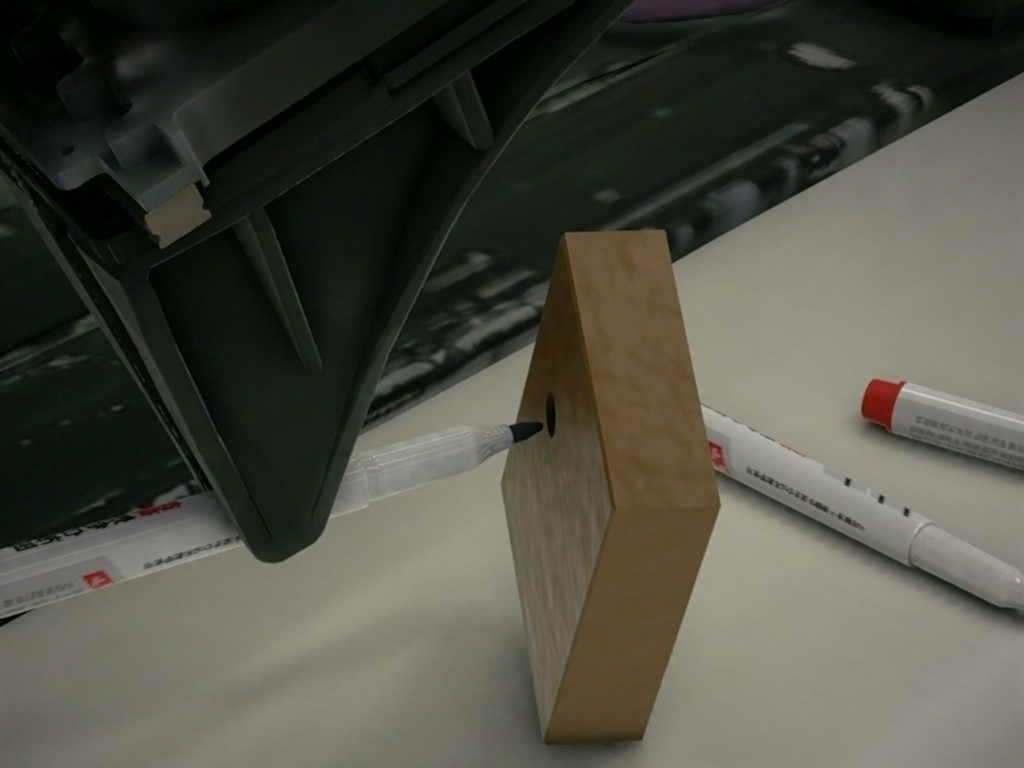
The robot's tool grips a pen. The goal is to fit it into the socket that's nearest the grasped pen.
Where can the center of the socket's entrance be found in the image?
(550, 414)
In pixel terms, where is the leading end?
(543, 425)
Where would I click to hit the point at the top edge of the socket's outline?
(549, 390)
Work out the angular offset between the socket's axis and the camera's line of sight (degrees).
78
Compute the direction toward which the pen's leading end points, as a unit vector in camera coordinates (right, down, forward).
[0.89, -0.26, 0.38]
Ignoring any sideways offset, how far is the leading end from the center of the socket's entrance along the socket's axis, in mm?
1.8 mm
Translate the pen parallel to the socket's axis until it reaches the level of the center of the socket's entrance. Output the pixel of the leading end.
(553, 424)
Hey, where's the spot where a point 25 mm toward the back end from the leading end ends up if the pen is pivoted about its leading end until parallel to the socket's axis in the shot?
(402, 430)
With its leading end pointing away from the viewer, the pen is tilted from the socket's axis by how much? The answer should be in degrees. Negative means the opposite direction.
11
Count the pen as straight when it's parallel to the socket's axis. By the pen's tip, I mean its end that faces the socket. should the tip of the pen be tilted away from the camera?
no
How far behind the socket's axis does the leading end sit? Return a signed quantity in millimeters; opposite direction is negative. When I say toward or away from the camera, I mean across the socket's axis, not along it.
-1.5
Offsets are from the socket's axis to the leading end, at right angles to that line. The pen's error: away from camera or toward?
Toward the camera.
